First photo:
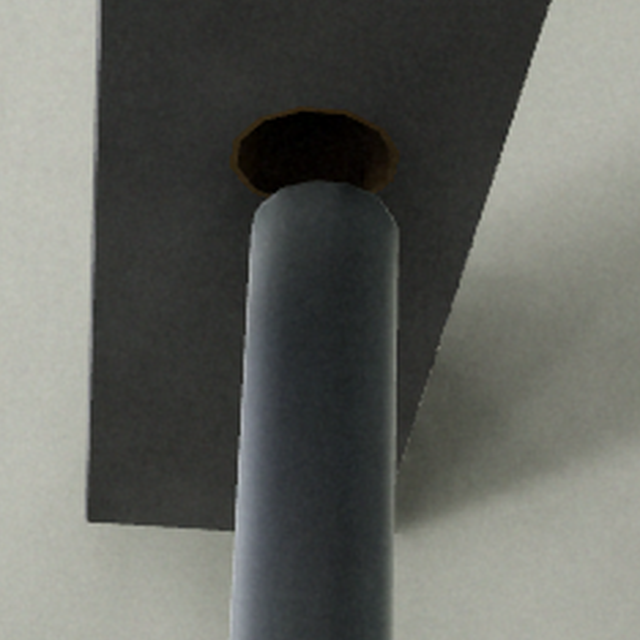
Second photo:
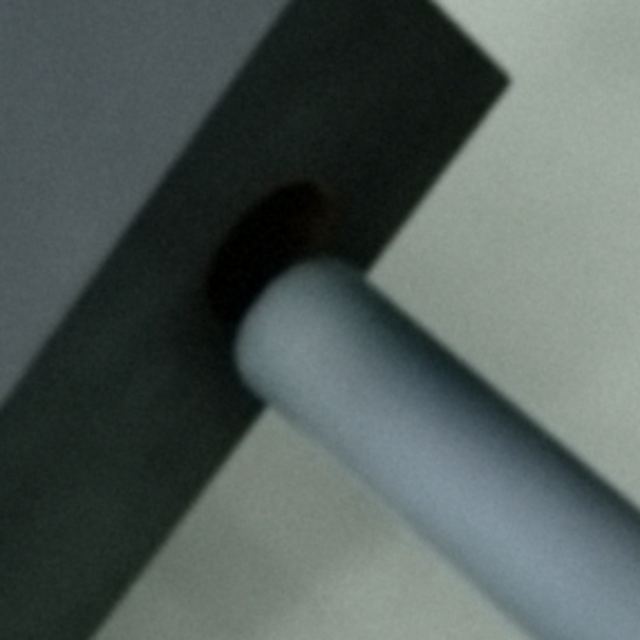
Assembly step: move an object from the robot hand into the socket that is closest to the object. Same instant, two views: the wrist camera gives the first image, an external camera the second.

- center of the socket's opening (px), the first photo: (314, 159)
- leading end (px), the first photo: (324, 213)
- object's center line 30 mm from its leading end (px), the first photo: (311, 623)
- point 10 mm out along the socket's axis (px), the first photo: (312, 284)
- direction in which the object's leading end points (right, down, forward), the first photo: [0.02, -0.89, 0.46]
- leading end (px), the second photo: (284, 311)
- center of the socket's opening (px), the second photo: (268, 255)
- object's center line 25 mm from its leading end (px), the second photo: (569, 560)
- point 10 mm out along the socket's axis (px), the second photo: (378, 345)
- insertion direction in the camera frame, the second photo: [-0.65, -0.63, 0.42]
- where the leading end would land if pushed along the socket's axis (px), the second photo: (255, 287)
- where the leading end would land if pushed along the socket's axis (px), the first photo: (325, 180)
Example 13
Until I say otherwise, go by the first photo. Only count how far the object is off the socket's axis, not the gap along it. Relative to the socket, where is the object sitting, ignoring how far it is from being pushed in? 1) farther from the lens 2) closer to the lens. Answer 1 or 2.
1
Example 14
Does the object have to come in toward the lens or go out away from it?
in
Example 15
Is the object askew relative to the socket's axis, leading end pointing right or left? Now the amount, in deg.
right, 1°
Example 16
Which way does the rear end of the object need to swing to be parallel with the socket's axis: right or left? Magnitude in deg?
right, 1°
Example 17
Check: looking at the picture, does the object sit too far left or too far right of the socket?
Too far right
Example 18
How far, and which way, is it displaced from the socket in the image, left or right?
0.8 mm right
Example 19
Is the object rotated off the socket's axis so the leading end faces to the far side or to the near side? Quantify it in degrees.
near side, 1°
